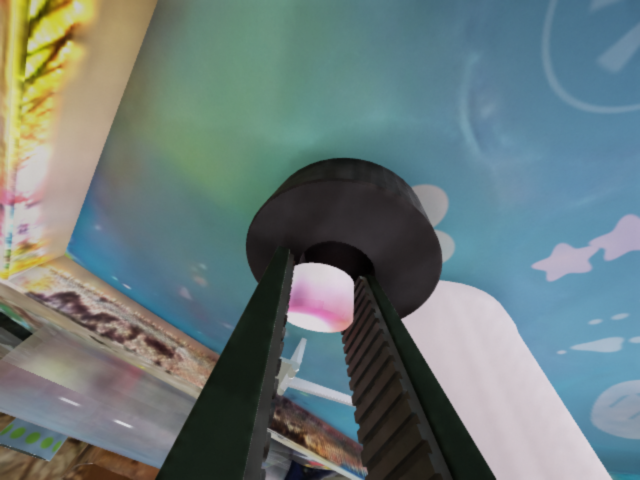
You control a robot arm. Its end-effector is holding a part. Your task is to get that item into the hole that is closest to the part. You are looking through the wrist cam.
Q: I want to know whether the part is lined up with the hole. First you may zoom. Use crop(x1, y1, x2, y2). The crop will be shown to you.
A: crop(220, 190, 390, 360)
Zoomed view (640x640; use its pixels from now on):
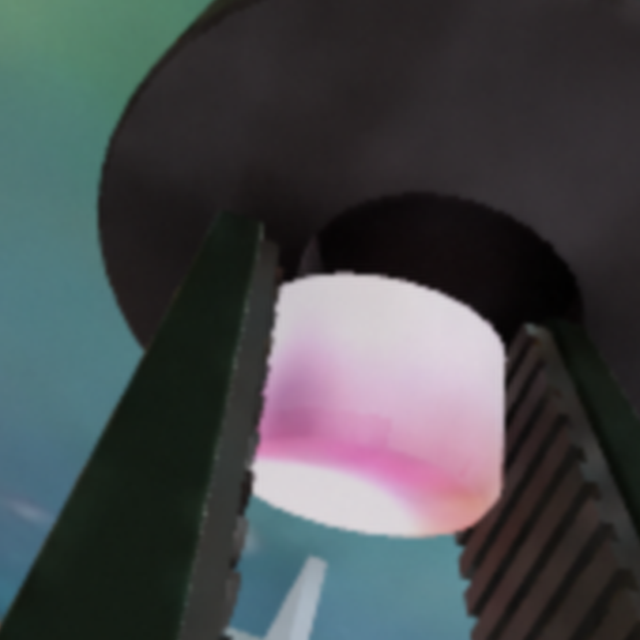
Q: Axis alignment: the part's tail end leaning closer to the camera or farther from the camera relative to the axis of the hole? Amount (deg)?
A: Farther, 15 deg
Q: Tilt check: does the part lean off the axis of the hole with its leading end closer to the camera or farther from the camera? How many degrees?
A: Closer, 15 deg
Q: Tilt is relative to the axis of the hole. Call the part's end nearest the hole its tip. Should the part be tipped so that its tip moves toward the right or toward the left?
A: Its tip should move toward the right.
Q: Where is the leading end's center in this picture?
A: x=379, y=346
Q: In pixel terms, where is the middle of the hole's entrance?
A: x=437, y=311
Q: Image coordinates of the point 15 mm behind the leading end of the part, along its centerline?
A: x=358, y=483
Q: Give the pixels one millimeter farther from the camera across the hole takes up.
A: 6.4
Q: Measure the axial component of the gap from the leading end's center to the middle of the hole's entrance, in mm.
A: 6 mm
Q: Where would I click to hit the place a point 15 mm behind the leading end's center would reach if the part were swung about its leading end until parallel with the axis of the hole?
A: x=351, y=462
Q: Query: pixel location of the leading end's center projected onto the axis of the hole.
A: x=430, y=353
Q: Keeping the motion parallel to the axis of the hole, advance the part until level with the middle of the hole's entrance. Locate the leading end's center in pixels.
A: x=389, y=305
